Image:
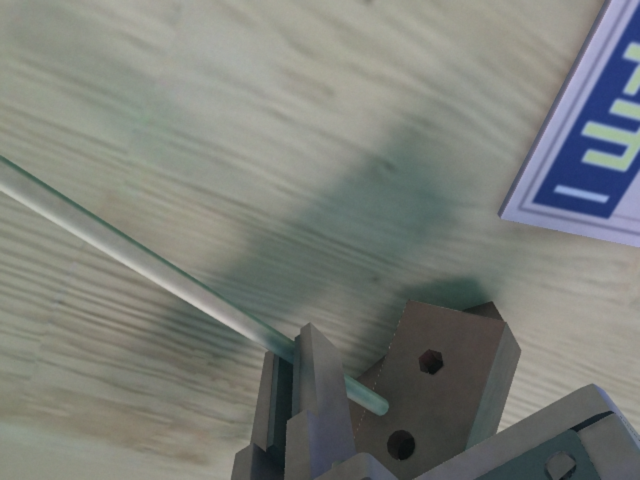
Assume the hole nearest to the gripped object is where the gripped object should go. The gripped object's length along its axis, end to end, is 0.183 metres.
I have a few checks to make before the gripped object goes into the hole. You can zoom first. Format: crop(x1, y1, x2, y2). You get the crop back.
crop(340, 340, 480, 480)
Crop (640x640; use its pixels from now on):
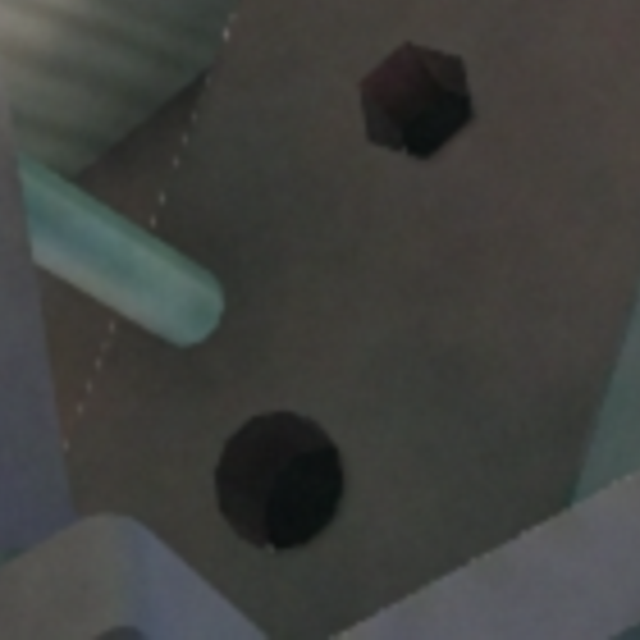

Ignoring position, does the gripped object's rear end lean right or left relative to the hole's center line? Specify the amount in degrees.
11° left

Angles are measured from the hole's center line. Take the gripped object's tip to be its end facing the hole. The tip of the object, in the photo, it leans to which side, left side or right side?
right

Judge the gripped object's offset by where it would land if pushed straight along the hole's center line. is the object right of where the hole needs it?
no

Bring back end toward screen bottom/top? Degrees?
Toward screen bottom, 4°

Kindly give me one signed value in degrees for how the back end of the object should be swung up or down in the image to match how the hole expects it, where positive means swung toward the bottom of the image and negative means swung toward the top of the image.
+4°

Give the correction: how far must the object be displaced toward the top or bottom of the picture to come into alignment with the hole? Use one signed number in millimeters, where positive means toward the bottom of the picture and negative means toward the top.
+10.8 mm
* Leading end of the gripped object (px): (194, 309)
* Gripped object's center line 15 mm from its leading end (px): (90, 245)
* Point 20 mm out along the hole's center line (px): (189, 416)
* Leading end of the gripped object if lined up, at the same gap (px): (225, 442)
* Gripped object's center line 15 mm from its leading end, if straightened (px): (123, 253)
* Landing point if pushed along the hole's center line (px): (246, 351)
